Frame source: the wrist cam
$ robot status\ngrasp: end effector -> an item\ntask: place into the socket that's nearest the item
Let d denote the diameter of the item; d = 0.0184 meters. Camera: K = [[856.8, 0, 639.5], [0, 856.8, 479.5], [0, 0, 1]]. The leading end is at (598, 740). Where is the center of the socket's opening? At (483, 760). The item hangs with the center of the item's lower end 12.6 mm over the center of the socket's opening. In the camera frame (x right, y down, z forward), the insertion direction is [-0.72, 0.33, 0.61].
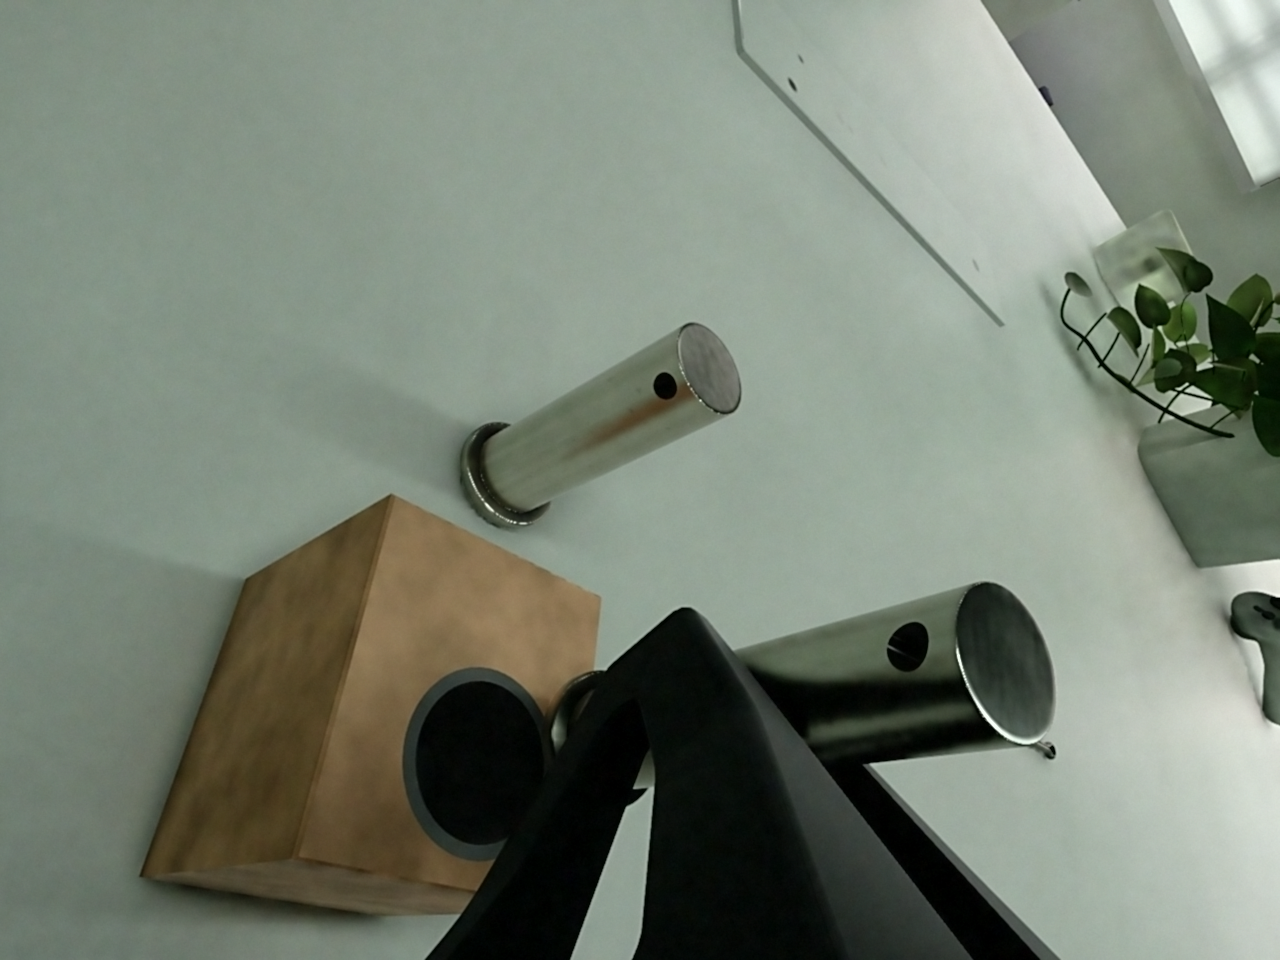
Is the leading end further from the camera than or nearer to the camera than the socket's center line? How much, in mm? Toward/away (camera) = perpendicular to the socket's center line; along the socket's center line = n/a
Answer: 10 mm further
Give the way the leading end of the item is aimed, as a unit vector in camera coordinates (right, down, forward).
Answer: [-0.57, 0.33, 0.75]
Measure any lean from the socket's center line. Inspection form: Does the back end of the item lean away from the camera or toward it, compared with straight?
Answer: The back end leans 12° toward the camera.
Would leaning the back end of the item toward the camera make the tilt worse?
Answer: Yes
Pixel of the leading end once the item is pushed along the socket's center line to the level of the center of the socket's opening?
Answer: (538, 752)
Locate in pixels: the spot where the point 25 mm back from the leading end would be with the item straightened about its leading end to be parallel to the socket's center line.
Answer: (743, 710)
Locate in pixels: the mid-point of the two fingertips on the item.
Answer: (701, 675)
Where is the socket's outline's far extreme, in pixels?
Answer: (542, 748)
